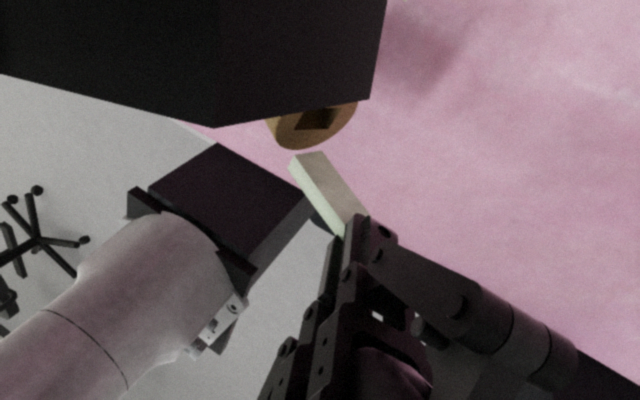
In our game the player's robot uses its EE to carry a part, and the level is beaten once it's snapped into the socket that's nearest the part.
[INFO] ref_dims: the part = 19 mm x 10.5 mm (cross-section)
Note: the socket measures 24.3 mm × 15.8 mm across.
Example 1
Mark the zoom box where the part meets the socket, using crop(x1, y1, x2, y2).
crop(210, 80, 410, 280)
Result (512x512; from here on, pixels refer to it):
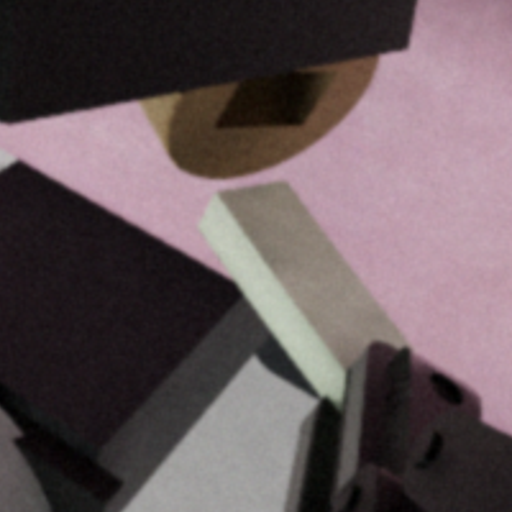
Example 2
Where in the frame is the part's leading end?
x=242, y=203
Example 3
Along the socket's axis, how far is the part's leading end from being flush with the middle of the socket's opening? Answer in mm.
16 mm
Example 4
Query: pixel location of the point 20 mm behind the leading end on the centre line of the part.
x=299, y=276
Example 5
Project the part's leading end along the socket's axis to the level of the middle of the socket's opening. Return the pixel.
x=207, y=144
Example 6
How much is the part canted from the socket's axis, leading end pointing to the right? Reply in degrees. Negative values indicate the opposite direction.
-6.6
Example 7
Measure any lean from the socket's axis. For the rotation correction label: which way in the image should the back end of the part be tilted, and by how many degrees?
Left, 6.6°
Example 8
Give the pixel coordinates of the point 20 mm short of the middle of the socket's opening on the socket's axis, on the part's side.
x=323, y=174
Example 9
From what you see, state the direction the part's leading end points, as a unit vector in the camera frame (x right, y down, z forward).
[-0.56, -0.74, 0.38]
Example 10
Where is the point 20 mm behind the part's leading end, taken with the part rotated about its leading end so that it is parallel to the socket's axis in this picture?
x=289, y=283
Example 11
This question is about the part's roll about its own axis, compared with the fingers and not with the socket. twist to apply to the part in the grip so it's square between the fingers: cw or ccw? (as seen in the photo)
cw
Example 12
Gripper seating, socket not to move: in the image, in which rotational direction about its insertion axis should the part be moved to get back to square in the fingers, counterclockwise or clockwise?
Clockwise
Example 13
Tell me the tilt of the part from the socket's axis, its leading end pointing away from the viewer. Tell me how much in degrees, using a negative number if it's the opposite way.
0.1
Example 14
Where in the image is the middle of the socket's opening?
x=276, y=99
